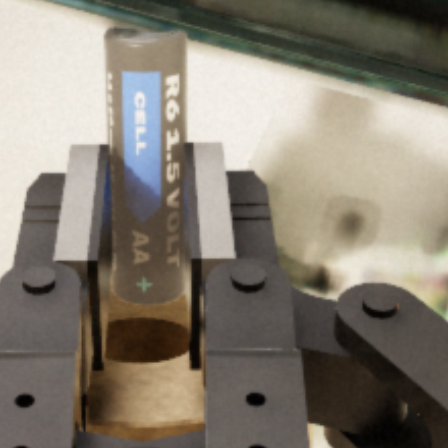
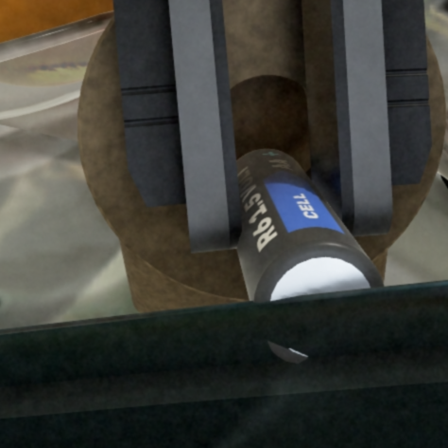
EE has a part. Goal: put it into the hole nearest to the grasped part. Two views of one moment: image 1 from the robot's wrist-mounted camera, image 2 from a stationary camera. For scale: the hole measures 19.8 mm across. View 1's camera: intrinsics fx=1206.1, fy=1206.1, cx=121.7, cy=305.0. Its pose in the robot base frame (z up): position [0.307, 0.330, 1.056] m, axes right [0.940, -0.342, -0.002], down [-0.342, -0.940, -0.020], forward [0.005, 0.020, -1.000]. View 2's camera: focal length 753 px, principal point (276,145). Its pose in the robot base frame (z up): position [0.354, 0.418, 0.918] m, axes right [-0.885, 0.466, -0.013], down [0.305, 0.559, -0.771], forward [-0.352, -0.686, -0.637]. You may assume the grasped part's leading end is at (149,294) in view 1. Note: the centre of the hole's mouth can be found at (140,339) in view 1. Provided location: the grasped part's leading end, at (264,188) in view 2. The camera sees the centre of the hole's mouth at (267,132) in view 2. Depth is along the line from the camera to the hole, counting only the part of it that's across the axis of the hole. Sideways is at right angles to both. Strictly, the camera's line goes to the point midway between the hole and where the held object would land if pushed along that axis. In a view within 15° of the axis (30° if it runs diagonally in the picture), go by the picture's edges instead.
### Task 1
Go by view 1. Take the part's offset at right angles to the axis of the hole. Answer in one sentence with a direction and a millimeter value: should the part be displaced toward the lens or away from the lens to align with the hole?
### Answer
It should be displaced 8.0 mm toward the lens.

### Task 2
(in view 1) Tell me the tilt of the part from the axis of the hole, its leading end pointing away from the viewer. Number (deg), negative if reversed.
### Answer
4

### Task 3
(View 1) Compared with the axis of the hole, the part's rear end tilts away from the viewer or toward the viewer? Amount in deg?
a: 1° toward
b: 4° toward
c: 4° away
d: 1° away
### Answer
b
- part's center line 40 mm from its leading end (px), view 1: (146,84)
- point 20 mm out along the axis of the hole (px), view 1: (139,235)
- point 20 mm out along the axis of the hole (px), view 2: (284,165)
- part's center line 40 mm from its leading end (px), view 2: (306,274)
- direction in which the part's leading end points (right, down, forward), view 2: [-0.14, -0.19, 0.97]
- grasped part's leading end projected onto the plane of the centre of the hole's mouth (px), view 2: (260,178)
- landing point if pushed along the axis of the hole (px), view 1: (149,321)
